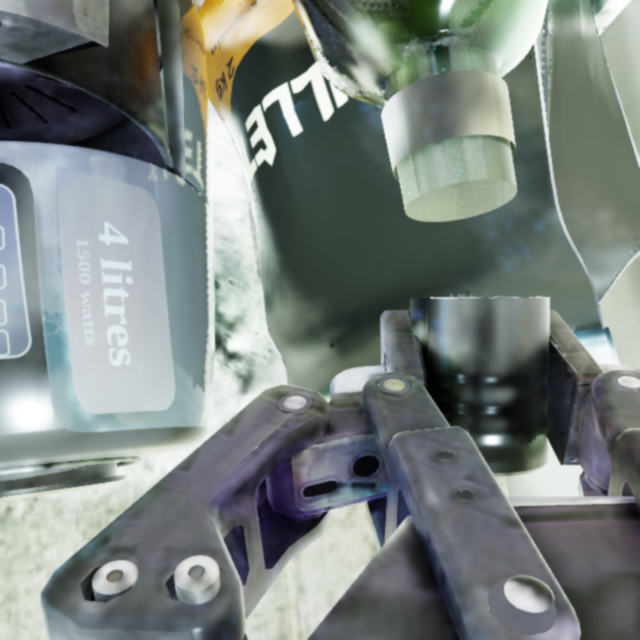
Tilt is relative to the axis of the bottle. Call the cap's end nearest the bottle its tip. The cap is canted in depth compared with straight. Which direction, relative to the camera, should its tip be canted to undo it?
Away from the camera

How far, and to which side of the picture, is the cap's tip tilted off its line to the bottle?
10° to the right

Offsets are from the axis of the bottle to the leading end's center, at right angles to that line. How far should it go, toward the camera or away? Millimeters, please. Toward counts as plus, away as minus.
-8 mm
